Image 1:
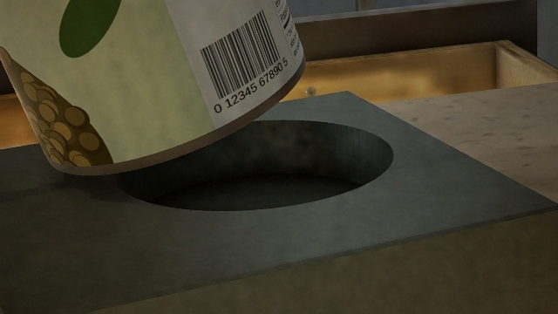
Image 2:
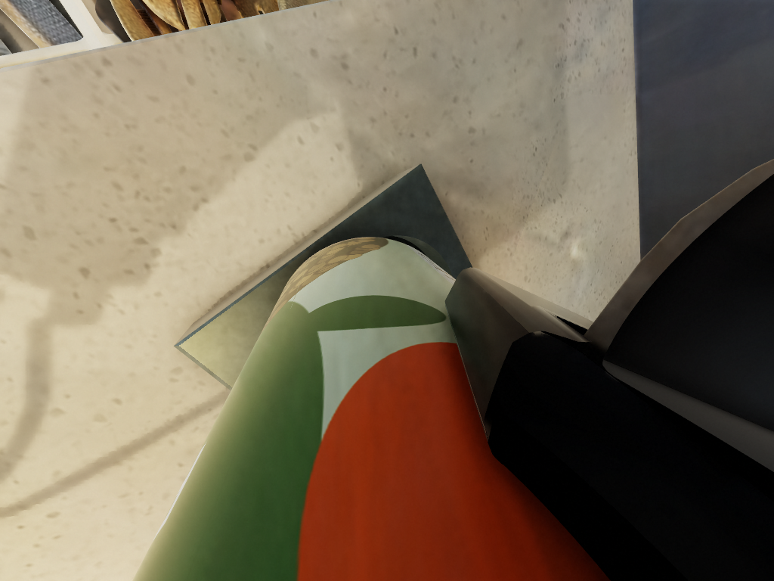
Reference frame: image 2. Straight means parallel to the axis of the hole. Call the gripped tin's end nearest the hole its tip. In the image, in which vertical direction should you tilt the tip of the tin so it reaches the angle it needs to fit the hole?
Down
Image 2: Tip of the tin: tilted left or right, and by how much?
Right by 13°
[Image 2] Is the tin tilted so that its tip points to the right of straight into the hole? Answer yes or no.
yes
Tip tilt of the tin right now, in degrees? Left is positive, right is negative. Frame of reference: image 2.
-13°
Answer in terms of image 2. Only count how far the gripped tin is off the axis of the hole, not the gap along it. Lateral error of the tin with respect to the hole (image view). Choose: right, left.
Left
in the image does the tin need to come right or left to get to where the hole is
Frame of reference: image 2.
right
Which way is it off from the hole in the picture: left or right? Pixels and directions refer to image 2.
Left
